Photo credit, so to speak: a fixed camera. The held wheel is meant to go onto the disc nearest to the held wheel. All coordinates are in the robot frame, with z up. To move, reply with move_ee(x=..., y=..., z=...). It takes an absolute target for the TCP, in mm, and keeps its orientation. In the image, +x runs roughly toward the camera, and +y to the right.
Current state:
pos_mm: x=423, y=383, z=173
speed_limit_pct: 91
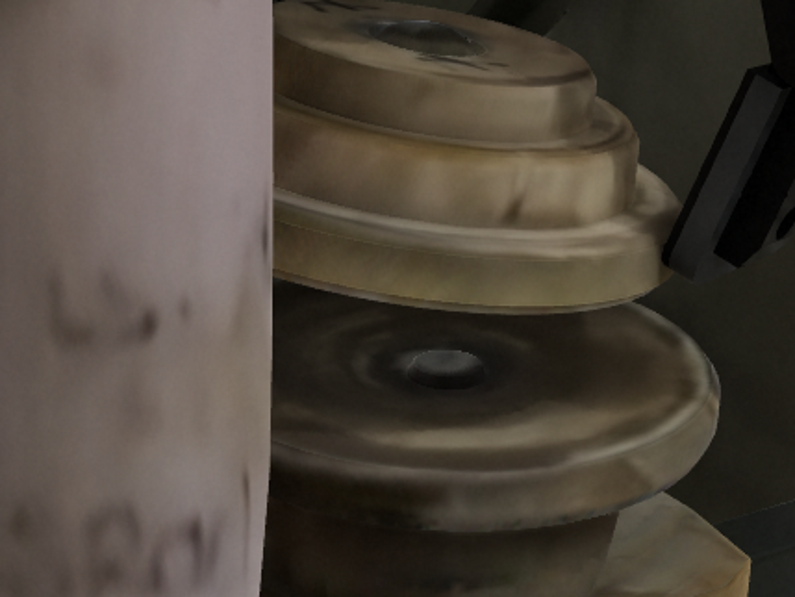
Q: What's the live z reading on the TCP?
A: 173 mm
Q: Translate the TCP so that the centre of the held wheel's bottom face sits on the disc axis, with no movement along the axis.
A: move_ee(x=429, y=393, z=173)
